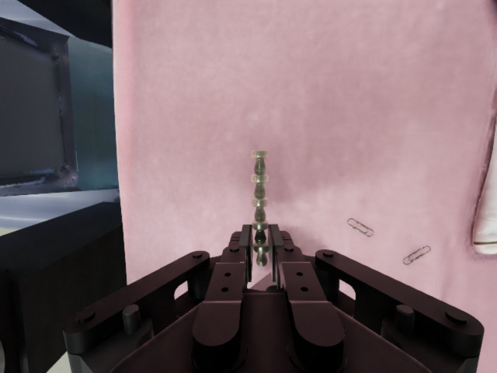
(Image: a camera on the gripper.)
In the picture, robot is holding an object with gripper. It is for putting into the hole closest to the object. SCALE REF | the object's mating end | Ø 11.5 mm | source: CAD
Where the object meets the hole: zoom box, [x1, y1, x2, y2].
[200, 180, 350, 330]
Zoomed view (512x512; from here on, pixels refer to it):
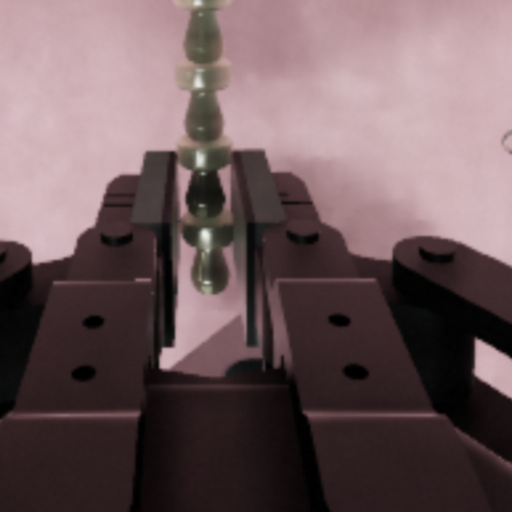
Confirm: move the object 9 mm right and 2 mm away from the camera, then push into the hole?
Yes. It's already straight, so go ahead.
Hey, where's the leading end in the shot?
[210, 288]
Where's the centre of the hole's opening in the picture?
[255, 377]
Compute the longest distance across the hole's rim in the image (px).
62 px
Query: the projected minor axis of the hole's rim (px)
38 px
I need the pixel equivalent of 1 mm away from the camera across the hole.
2.9
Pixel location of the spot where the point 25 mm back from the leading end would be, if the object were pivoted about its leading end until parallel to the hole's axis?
[206, 174]
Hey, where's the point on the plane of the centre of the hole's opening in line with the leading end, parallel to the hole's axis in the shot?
[213, 382]
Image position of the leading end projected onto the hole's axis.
[253, 283]
